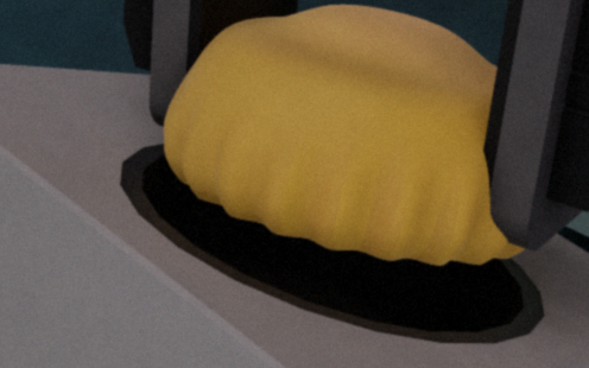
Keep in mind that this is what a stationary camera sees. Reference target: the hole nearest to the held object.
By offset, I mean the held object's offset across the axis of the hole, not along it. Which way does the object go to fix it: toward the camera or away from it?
Toward the camera, 2.0 mm.

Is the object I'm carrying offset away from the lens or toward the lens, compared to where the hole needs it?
It's offset away from the lens.

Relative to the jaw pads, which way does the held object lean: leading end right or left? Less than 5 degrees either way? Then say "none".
none

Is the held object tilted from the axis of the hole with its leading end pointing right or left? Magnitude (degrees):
6.9 degrees right

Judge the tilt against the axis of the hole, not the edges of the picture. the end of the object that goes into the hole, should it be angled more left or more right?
left

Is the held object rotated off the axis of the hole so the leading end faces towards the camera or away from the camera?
Towards

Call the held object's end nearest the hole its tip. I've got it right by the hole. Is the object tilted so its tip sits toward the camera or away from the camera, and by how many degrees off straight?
Tip toward the camera, 2.9°

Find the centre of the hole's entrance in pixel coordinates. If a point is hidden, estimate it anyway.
(336,234)

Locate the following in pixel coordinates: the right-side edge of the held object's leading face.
(532,246)

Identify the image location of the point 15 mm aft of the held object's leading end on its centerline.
(378,82)

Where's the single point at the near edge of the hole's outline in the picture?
(311,302)

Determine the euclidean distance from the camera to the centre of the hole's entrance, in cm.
19.4 cm

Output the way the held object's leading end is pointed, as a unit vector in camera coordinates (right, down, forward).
[-0.21, 0.93, 0.31]

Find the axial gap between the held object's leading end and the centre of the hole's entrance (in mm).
3.5

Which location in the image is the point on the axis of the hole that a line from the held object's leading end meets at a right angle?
(345,207)

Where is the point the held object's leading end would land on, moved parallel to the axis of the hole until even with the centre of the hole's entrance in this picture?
(341,230)

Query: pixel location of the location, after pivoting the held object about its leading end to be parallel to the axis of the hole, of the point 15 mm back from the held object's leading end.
(392,88)

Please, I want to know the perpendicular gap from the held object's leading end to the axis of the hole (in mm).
2.0
